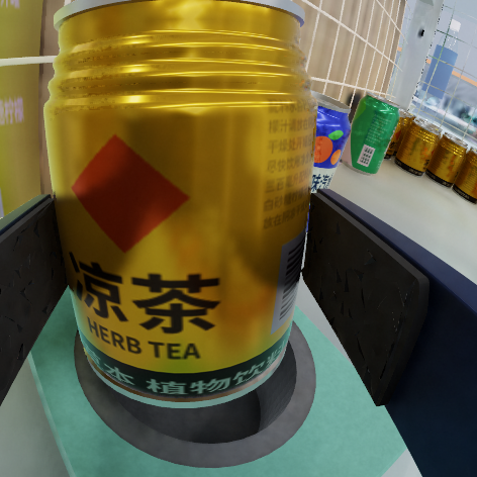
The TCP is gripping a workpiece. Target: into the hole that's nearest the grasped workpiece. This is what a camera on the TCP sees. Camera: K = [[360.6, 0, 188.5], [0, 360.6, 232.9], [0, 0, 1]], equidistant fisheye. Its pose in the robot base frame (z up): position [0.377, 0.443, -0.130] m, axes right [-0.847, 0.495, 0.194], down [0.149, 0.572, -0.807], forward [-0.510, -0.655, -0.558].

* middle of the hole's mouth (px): (201, 348)
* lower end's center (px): (185, 328)
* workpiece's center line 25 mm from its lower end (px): (183, 260)
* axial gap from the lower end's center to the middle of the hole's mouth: 10 mm
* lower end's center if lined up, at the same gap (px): (208, 331)
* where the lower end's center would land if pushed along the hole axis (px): (179, 346)
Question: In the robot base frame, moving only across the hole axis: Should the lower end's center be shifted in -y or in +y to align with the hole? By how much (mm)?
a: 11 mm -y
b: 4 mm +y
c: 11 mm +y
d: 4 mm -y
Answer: b
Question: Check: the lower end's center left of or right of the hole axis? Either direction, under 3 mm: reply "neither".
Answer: left
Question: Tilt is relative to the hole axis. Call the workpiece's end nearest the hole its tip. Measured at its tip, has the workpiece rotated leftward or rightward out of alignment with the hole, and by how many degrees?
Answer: Rightward, 14°
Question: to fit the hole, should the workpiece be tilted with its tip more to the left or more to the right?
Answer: left
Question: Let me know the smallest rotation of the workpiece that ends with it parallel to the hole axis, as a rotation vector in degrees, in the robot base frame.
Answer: [-15, -5, 0]
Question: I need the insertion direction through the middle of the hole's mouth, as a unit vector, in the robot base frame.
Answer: [0.00, 0.00, -1.00]
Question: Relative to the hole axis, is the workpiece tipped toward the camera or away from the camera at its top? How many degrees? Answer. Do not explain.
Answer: 7° away
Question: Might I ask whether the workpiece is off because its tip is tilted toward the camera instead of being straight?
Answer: Yes
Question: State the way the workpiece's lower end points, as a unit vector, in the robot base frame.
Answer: [-0.08, 0.26, -0.96]
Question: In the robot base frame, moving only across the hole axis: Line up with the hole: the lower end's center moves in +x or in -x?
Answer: -x
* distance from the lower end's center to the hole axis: 8 mm
